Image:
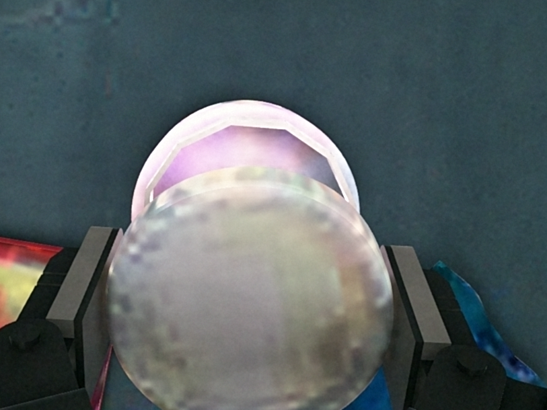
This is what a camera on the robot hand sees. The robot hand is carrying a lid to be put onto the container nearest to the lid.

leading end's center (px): (250, 295)
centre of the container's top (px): (250, 226)
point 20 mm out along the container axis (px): (253, 251)
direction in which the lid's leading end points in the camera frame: [0.01, -0.32, 0.95]
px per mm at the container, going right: 4.0
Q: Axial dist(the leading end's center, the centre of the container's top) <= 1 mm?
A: no
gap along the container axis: 24.0 mm
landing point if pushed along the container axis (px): (246, 260)
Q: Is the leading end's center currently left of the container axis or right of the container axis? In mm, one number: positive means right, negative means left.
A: -2.1
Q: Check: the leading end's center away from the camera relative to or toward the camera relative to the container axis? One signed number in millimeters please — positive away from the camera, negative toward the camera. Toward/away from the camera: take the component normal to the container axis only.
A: 8.5
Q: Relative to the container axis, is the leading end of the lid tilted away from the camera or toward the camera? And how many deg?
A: toward, 8 degrees
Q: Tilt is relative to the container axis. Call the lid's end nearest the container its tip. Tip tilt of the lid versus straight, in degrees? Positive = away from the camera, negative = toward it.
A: -8°
